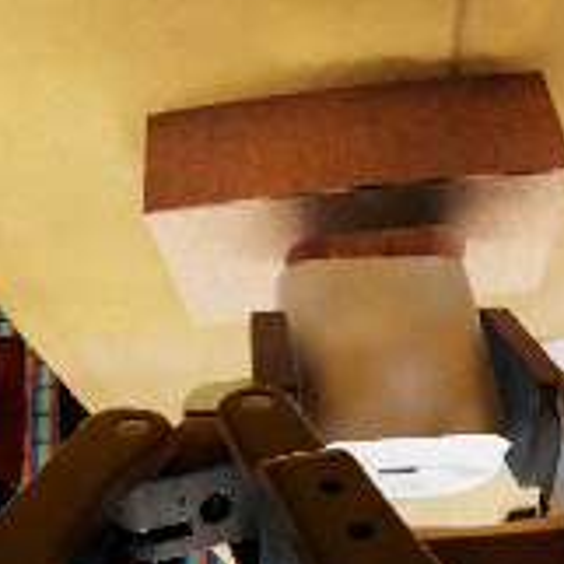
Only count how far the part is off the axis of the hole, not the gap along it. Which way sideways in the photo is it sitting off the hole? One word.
left

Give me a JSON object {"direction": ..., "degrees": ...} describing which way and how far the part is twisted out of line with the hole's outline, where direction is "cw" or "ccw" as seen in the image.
{"direction": "cw", "degrees": 9}

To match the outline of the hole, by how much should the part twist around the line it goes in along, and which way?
Anticlockwise, 9°.

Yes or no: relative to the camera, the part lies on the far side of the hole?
No

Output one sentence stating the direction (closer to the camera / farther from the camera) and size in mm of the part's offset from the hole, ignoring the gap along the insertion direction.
The part is 11.2 mm closer to the camera.

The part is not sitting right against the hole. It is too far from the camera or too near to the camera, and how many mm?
Too near to the camera, by 11.2 mm.

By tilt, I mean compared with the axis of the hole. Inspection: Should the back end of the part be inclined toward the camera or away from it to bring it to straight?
The back end should be inclined 7° away from the camera.

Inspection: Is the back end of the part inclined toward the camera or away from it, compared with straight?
The back end is inclined 7° toward the camera.

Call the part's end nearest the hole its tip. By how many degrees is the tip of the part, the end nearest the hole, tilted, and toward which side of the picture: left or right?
2° to the left

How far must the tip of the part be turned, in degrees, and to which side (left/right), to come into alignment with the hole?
2 degrees, right

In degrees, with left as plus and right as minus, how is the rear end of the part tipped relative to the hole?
-2°
